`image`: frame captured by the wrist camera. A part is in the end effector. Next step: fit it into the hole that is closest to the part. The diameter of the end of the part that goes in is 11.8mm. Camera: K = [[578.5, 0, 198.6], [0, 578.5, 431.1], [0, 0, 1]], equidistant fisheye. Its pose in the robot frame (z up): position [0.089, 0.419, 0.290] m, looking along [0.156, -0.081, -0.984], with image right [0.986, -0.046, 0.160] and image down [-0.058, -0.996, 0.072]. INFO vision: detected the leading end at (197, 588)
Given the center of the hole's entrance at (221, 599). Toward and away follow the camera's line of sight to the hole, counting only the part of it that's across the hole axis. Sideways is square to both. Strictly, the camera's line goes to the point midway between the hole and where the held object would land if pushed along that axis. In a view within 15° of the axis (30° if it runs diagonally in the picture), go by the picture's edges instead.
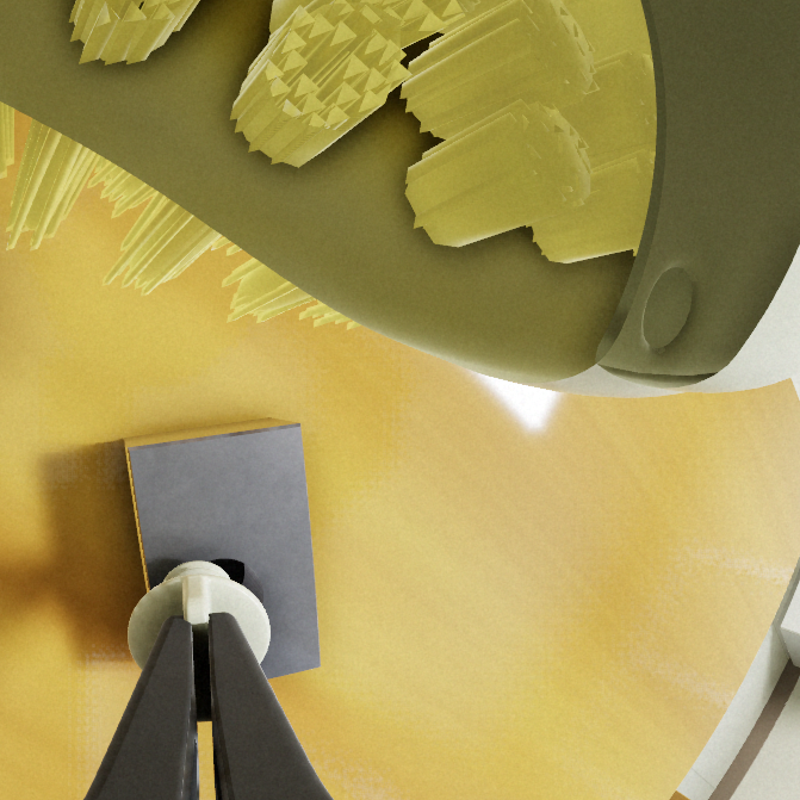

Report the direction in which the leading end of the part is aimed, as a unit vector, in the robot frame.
[0.14, 0.15, -0.98]

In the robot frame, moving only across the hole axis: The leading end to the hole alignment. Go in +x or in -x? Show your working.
Move right ≈ 2.7 mm, along [0.92, 0.39, 0.00]
Move away from the camera ≈ 5.0 mm, along [0.39, -0.92, 0.00]
x: 2.7 × 0.92 + 5.0 × 0.39 = 4.4 mm
Answer: +x

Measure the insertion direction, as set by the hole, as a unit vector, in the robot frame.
[0.00, 0.00, -1.00]

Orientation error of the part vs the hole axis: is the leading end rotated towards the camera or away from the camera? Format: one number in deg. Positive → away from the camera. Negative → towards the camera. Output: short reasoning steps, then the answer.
Leading end at (197, 588)
20 mm back along its center line: (201, 657)
If it were straight, that would be at (221, 637)
The difference has a component of 10.5 px away from the camera
At about 6.55 px/mm, that's 10.5 / 6.55 = 1.6 mm
Its rear end leans asin(1.6 / 20) = 5° that way, so its leading end points towards the camera
Answer: -5

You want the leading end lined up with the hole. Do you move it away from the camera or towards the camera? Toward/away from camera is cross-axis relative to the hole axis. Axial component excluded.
Away

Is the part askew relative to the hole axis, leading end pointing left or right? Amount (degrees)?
Right, 10°

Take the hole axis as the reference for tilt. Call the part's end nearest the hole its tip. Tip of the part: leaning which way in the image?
Right

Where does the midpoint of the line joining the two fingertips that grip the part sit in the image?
(201, 640)

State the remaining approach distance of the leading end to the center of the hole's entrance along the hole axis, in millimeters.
2.8 mm

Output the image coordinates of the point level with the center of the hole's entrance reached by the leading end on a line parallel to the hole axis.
(195, 582)

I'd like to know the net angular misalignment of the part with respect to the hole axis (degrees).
11°
